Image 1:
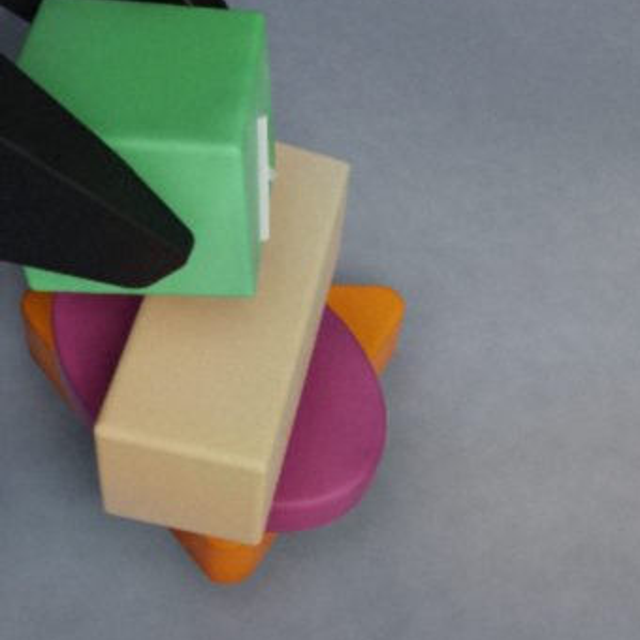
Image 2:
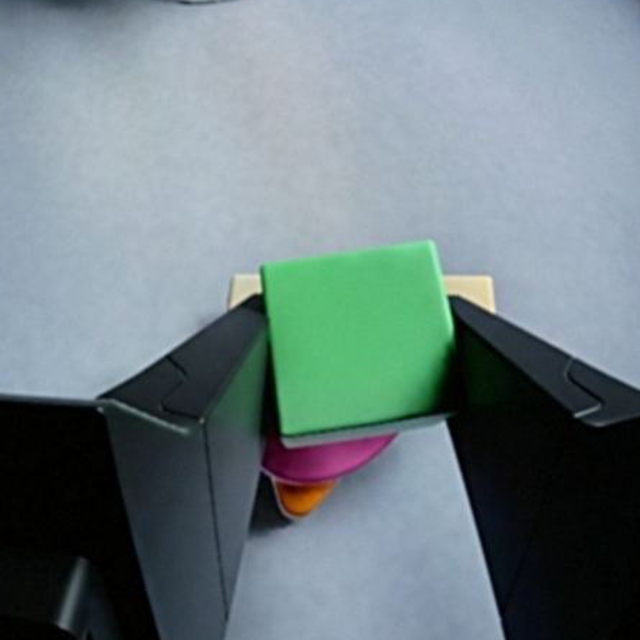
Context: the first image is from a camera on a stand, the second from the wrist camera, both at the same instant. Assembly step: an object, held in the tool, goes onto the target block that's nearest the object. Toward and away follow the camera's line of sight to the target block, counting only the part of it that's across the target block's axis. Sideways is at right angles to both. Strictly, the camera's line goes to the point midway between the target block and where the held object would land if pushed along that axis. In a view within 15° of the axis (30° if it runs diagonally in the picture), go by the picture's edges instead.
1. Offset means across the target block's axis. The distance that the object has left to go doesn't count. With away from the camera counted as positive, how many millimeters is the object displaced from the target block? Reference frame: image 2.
-11.7 mm
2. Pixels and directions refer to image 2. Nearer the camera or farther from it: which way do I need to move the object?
Farther from it.
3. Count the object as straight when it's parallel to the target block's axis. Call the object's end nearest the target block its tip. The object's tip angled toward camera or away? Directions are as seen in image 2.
away
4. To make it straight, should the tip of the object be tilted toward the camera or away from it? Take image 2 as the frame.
The tip should be tilted 8° toward the camera.
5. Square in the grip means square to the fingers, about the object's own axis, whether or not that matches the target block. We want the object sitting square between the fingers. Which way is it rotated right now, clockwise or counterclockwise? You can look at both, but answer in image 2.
Right now it's rotated counterclockwise, by 8°.
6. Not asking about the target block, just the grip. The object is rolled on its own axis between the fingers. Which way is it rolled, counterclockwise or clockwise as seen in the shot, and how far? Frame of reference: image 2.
Counterclockwise, 8°
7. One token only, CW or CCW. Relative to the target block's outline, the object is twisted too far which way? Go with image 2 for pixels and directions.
CCW
